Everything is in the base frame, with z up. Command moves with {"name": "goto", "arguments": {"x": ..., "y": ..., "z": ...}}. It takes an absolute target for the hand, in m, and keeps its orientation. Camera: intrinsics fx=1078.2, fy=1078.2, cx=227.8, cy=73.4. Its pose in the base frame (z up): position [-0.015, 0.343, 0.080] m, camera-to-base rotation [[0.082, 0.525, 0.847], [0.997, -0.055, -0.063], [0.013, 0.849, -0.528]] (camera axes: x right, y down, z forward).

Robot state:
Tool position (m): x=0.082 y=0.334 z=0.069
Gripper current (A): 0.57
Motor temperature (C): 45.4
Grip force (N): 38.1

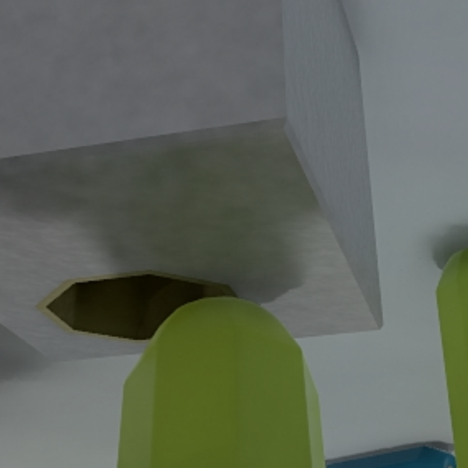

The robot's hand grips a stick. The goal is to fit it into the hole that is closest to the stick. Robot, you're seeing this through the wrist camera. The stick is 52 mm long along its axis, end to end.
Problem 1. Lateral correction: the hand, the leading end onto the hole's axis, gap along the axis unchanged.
{"name": "goto", "arguments": {"x": 0.085, "y": 0.325, "z": 0.069}}

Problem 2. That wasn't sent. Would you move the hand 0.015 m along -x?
{"name": "goto", "arguments": {"x": 0.067, "y": 0.334, "z": 0.069}}
